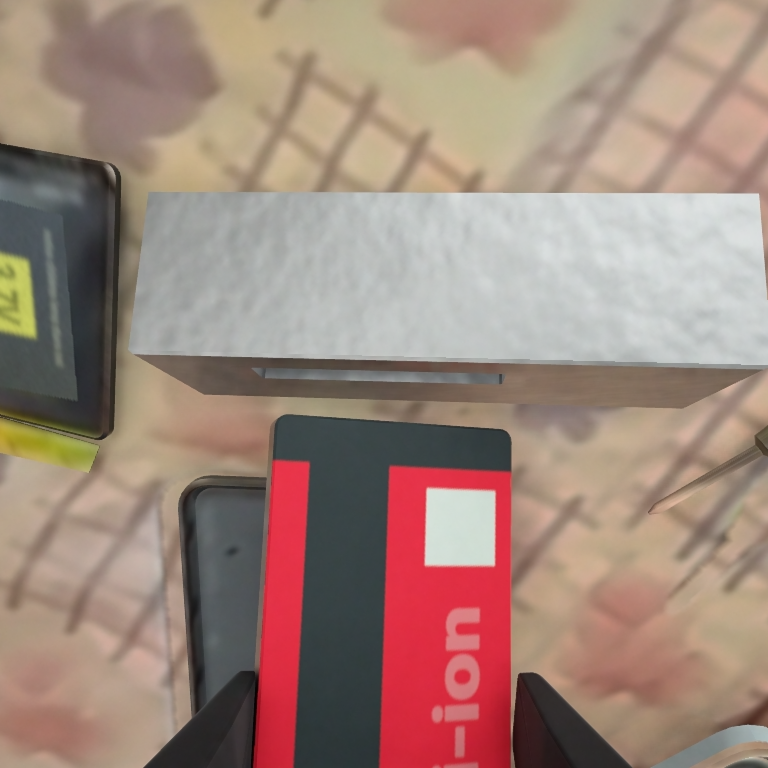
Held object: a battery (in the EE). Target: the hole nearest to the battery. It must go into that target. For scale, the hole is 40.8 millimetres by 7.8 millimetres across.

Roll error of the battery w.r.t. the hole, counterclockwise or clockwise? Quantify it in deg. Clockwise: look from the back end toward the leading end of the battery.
clockwise, 22°
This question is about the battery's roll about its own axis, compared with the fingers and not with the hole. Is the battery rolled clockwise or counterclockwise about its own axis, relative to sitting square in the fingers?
clockwise
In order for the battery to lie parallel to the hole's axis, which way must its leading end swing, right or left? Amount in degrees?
right, 1°
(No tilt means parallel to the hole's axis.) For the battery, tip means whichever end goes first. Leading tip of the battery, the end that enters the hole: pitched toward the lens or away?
Toward the lens
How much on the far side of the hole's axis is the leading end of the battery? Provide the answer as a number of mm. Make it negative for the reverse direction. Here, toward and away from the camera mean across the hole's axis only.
-0.8
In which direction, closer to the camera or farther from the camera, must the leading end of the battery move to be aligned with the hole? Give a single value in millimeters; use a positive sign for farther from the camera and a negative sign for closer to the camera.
0.8
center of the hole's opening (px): (378, 376)
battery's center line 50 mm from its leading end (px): (383, 759)
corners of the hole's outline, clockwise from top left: (250, 367), (506, 374), (501, 384), (262, 378)
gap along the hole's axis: 7.8 mm
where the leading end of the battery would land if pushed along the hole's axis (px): (396, 375)
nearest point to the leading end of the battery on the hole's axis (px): (376, 423)
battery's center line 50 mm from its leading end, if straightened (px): (380, 765)
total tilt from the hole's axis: 2°
